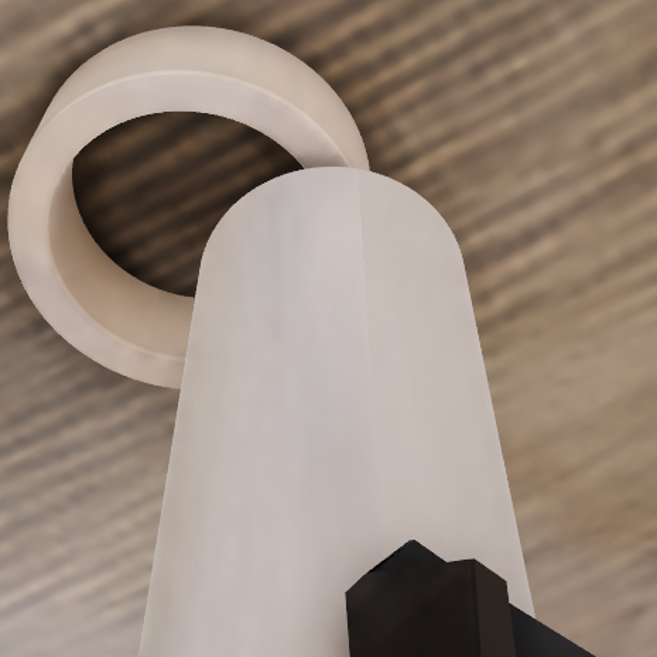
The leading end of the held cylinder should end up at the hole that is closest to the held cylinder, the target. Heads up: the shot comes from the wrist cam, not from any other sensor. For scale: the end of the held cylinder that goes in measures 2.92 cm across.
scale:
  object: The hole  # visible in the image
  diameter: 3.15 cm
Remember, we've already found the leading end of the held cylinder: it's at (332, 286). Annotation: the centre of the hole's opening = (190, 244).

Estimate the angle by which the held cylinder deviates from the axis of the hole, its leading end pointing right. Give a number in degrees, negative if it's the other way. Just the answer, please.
-1
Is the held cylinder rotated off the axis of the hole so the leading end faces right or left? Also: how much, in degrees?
Left, 1°
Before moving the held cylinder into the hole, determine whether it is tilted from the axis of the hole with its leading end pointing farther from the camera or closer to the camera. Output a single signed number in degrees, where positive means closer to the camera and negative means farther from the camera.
-1
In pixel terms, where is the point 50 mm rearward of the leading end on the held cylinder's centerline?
(338, 608)
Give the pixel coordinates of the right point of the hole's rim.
(331, 263)
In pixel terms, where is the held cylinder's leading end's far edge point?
(315, 395)
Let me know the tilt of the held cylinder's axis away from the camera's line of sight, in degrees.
30°
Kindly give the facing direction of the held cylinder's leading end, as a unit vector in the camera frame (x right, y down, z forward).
[-0.04, -0.52, 0.86]
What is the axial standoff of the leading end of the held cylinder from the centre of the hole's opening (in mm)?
5 mm
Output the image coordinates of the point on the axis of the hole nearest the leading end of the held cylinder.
(185, 267)
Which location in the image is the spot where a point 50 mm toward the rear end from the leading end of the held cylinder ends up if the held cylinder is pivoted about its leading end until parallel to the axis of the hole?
(322, 614)
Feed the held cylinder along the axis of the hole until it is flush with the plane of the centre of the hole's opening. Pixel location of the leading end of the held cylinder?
(333, 263)
